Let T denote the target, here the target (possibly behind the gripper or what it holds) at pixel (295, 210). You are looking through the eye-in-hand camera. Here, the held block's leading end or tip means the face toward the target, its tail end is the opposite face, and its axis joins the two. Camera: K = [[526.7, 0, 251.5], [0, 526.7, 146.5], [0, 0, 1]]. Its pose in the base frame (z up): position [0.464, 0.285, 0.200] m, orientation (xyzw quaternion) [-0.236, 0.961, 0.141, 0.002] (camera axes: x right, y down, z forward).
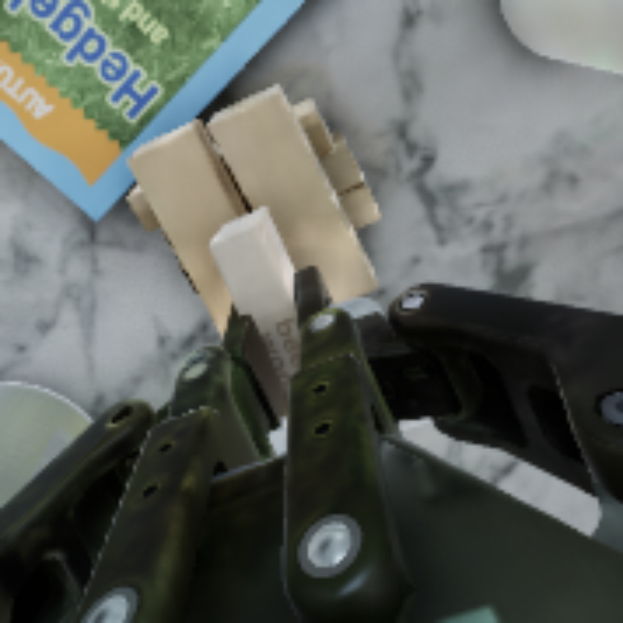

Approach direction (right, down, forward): [0.07, -0.27, 0.96]
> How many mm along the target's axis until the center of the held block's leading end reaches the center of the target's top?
Can't tell exactly from this far: about 8 to 27 mm. A closer look would help.
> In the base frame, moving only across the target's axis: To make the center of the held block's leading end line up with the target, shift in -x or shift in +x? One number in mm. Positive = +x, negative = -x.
+14.2
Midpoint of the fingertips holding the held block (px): (287, 310)
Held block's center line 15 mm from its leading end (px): (290, 345)
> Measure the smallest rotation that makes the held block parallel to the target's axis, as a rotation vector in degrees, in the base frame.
[-10, -8, 0]
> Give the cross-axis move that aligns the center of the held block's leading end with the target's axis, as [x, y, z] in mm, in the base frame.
[14.2, -27.9, 0.0]
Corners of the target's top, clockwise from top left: (204, 125), (277, 88), (380, 289), (310, 317)
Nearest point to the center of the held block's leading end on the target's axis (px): (295, 232)
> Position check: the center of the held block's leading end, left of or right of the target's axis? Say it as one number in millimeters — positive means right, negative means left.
-1.1
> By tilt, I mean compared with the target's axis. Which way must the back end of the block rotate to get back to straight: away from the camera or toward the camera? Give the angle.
Away from the camera, 13°
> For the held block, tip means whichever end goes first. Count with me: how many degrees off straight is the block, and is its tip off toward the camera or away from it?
13 degrees, away from the camera.
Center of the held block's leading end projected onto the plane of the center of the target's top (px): (293, 295)
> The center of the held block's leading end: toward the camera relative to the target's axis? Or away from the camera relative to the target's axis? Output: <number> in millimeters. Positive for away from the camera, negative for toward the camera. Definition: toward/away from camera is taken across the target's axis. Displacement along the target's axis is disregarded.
+31.3
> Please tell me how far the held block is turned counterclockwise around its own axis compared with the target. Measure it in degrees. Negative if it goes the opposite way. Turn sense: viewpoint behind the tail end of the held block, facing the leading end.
-2
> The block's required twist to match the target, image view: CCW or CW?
CCW
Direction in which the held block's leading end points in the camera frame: [0.12, -0.05, 0.99]
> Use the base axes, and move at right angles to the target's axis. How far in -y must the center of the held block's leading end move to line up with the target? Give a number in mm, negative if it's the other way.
+27.9
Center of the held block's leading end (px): (293, 324)
